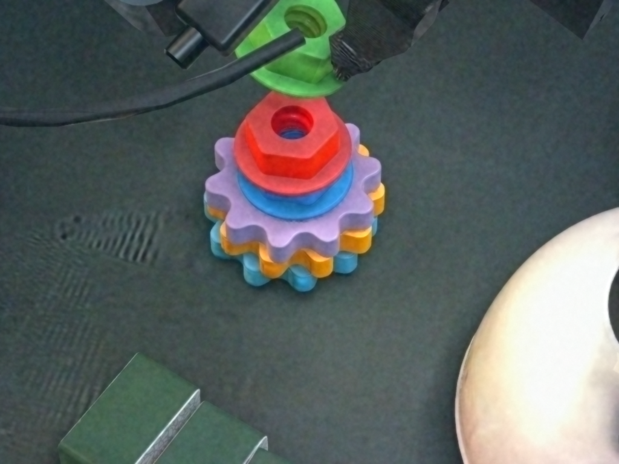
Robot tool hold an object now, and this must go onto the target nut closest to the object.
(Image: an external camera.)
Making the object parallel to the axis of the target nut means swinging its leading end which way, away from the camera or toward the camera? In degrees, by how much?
Away, 3.7 degrees

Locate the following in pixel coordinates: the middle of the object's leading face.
[291, 52]

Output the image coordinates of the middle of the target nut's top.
[292, 121]

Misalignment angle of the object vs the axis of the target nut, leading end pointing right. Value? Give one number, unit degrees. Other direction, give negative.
-17.1

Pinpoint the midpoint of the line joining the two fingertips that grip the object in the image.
[298, 37]

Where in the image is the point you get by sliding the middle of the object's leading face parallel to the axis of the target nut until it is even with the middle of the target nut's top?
[291, 120]

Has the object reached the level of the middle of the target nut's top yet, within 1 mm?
No
